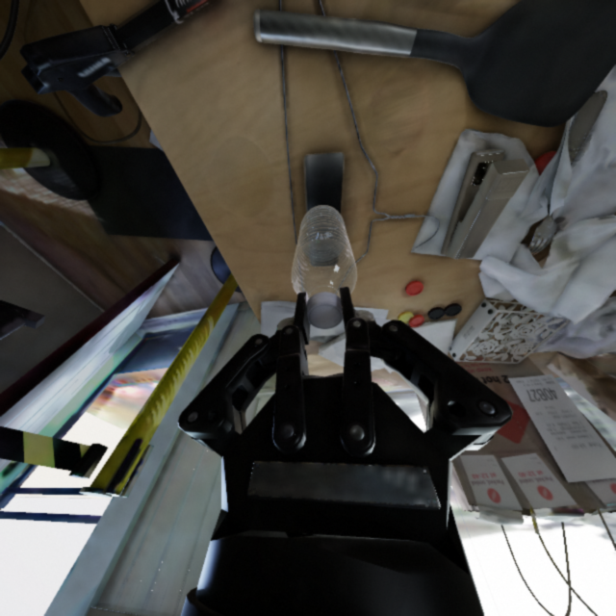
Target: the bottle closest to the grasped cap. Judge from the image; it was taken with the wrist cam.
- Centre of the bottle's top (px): (324, 300)
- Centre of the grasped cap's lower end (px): (324, 306)
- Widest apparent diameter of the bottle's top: 34 px
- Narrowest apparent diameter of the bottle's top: 27 px
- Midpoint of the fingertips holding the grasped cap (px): (324, 298)
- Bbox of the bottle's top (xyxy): [307, 286, 341, 313]
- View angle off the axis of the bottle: 37°
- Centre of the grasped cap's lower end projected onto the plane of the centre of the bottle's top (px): (324, 298)
